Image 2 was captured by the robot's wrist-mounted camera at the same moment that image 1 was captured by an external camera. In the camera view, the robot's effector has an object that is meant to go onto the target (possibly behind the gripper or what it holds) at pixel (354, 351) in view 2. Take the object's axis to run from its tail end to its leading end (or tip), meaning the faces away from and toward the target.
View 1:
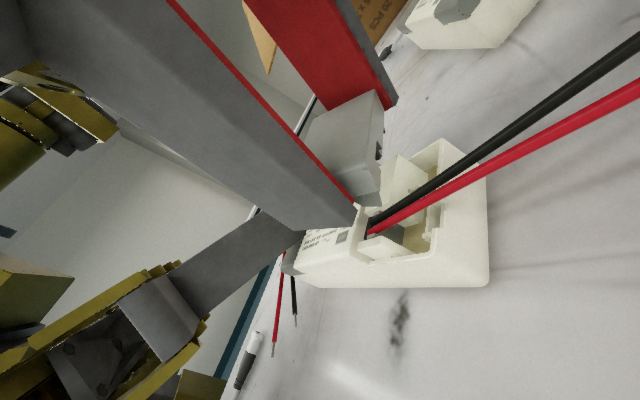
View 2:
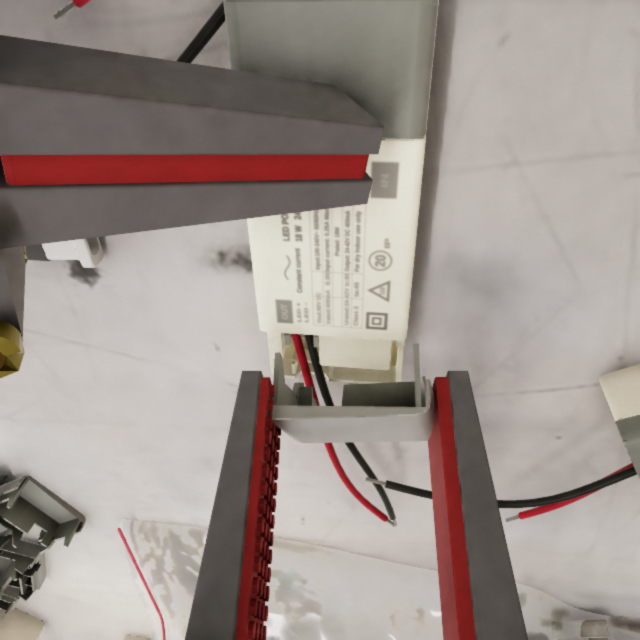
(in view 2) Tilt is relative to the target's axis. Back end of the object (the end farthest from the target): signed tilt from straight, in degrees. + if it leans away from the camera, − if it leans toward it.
27°
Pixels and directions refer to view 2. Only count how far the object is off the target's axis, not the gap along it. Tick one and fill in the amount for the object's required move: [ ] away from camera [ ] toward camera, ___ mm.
Away from camera, 3.4 mm
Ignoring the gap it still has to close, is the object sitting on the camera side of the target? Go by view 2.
Yes
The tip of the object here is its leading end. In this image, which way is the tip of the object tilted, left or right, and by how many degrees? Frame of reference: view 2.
Left, 6 degrees
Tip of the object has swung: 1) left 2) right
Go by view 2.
1
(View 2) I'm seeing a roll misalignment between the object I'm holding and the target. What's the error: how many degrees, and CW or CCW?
11° CCW
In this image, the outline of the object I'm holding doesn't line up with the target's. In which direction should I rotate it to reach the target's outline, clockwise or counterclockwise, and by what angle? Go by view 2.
Clockwise, 11°.
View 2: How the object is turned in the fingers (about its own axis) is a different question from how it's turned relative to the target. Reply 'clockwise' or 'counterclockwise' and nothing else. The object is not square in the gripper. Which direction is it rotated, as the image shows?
counterclockwise
